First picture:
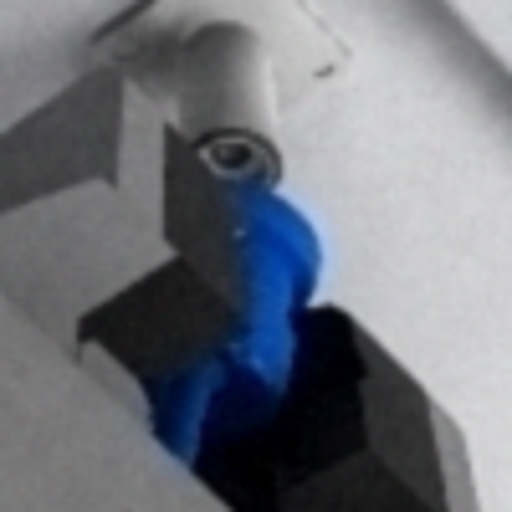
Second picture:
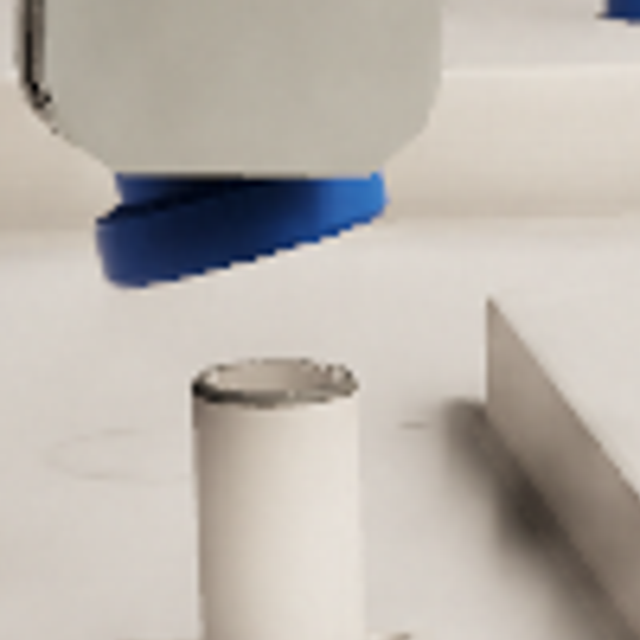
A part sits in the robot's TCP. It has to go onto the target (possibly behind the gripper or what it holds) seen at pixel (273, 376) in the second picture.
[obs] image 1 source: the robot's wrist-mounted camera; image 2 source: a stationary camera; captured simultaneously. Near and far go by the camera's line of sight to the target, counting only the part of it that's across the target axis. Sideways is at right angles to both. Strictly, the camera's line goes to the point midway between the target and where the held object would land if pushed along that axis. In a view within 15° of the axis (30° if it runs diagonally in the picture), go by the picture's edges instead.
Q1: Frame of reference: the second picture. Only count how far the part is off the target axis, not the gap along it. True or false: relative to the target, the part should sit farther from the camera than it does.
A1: True
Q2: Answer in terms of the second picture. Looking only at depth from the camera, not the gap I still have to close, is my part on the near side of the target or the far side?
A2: It's on the near side.
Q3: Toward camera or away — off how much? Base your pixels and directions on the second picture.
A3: 1 mm toward the camera.
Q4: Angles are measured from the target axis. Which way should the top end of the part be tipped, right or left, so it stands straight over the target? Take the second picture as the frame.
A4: It should be tipped right.
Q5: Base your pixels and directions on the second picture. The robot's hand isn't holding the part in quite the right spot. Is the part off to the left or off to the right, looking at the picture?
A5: It's off to the left.
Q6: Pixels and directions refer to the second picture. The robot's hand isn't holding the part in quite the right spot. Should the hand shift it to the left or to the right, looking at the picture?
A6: It should shift it to the right.
